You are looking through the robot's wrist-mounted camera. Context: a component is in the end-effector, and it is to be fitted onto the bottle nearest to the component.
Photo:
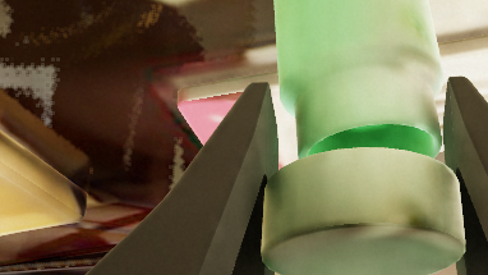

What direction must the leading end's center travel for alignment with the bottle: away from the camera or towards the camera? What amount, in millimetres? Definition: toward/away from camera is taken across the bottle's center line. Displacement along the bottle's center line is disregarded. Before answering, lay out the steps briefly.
Leading end at (362, 189), bottle at (371, 156)
Gap along the axis ≈ 9.0 mm
Pushed straight on, it lands at (356, 137)
Its miss has a component of 20.7 px towards the camera
Scale that way ≈ 2.62 px/mm
Offset = 20.7 / 2.62 = 7.9 mm
Answer: away, 7.9 mm

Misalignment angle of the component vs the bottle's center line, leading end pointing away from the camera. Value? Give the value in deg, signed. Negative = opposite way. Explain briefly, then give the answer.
If it were straight, the component would be seen about 68° from end-on
It's seen about 67° from end-on
Its rear end leans 68 - 67 = 1° towards the camera, so its leading end points away from the camera
Answer: 1

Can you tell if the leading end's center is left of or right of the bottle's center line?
left

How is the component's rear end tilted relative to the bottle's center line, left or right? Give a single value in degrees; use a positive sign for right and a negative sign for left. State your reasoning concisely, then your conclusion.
Leading end at (362, 189)
10 mm back along its center line: (364, 252)
If it were straight, that would be at (370, 252)
The difference has a component of 5.9 px left
At about 6.89 px/mm, that's 5.9 / 6.89 = 0.9 mm
Its rear end leans asin(0.9 / 10) = 5° that way, so its leading end points right
Answer: -5
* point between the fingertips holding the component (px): (360, 103)
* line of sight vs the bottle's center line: 65°
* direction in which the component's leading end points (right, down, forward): [-0.06, -0.86, 0.51]
